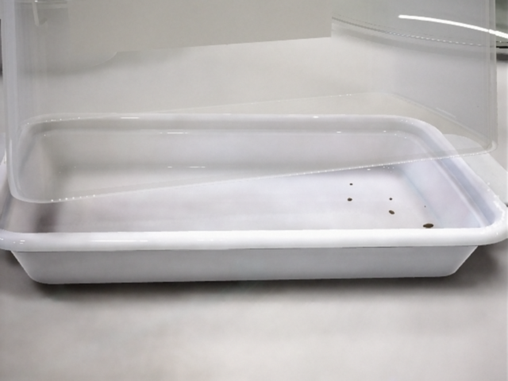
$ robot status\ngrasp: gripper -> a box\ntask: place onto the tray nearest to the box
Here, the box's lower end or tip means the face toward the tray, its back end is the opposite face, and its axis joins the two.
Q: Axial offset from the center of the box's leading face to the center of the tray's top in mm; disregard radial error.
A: 10 mm

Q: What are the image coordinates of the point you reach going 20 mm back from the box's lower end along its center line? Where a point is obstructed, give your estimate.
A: [240, 76]

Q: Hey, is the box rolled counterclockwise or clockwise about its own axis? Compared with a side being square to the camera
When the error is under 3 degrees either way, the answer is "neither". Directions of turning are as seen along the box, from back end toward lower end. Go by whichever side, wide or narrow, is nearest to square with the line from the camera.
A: counterclockwise

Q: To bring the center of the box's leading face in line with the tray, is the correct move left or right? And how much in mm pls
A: 0 mm

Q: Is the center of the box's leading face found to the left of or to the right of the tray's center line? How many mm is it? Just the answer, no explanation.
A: 0 mm

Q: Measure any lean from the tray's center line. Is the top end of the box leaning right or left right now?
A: Left

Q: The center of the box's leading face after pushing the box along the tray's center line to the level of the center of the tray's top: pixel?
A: [240, 163]

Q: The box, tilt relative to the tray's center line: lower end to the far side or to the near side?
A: near side

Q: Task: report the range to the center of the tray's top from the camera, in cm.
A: 25.9 cm

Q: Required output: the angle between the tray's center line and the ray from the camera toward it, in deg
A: 66

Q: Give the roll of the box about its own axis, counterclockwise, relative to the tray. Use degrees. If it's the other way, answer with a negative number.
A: 9

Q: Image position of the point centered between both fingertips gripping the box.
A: [236, 26]

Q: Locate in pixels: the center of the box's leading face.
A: [242, 136]

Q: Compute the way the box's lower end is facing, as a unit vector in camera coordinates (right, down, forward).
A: [0.02, 0.94, 0.34]
